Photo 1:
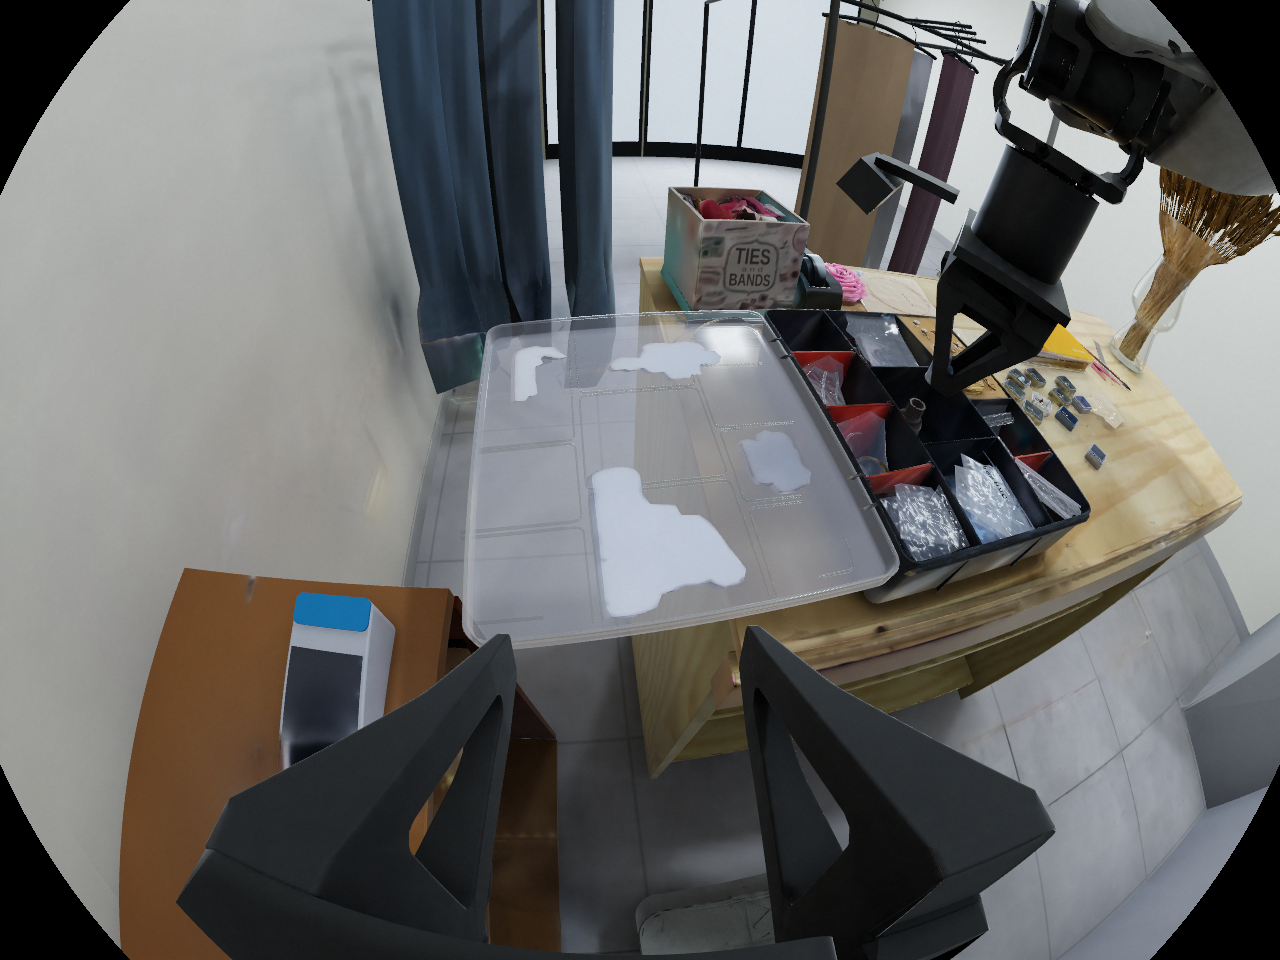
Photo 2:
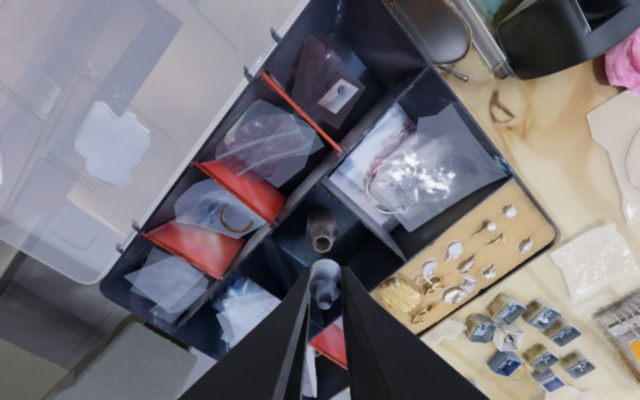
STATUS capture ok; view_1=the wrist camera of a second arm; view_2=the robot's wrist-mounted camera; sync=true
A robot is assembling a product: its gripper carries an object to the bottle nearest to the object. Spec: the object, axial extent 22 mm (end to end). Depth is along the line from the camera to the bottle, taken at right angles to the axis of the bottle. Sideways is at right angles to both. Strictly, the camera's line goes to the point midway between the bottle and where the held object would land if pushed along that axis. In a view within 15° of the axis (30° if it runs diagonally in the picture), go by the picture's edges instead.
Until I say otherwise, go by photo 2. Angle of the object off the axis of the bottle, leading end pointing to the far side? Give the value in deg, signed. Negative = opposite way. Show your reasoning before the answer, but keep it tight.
If it were straight, the object would be seen about 38° from end-on
It's seen about 37° from end-on
Its back end leans 38 - 37 = 1° to the near side, so its leading end points to the far side
Answer: 1

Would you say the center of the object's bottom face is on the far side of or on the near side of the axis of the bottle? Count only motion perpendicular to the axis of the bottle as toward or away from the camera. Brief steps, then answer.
Photo 2: leading end at (326,272), bottle at (322,243)
Photo 1: leading end at (936,380), bottle at (917,403)
Let g be the gap along the axis, d the offset away from photo 2's camera, and s the offset to the right in photo 2
s ≈ 1.3 mm
In photo 2 it looks 14.7 mm out along the axis: 0.51 g + 0.86 d - 0.01 s = 14.7
In photo 1 it looks 19.6 mm out along the axis: 0.85 g + 0.06 d + 0.52 s = 19.6
Solving: g = 22.0 mm, d = 4.1 mm
Answer: far side
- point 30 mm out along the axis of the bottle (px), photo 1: (935,369)
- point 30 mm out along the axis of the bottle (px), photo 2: (323,276)
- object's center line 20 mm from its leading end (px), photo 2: (325,301)
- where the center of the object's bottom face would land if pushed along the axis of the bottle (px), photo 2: (324,249)
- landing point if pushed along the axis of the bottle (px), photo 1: (923,405)
